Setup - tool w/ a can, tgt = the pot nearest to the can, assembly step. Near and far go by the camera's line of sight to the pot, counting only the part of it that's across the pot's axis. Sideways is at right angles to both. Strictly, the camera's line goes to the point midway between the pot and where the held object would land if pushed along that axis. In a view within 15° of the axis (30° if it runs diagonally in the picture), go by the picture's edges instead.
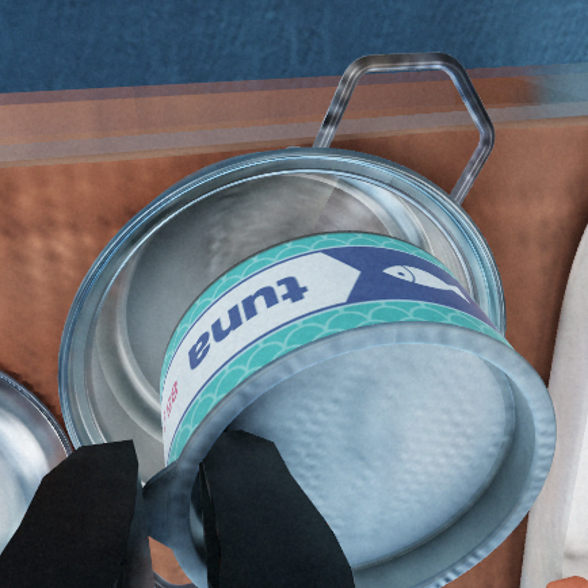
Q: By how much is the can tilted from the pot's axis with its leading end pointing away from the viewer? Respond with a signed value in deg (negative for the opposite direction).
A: -4.9
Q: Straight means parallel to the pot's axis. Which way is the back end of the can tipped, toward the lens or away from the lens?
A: Away from the lens
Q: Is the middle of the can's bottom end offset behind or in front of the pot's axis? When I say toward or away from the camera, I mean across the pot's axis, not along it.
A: in front
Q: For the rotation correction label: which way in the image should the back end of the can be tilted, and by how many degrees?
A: Right, 2.6°
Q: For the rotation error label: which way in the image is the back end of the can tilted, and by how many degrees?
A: Left, 2.6°
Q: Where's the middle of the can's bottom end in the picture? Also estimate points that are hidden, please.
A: [323, 373]
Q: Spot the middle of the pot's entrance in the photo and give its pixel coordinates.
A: [299, 373]
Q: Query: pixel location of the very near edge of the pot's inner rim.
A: [207, 180]
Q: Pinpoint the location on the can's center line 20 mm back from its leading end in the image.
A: [351, 442]
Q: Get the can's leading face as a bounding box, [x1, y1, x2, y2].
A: [159, 227, 473, 490]
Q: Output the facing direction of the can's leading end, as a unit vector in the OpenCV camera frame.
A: [-0.23, -0.49, 0.84]
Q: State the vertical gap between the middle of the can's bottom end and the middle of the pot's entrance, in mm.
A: 13.4
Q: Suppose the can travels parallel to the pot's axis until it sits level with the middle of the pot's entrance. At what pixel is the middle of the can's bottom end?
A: [307, 341]
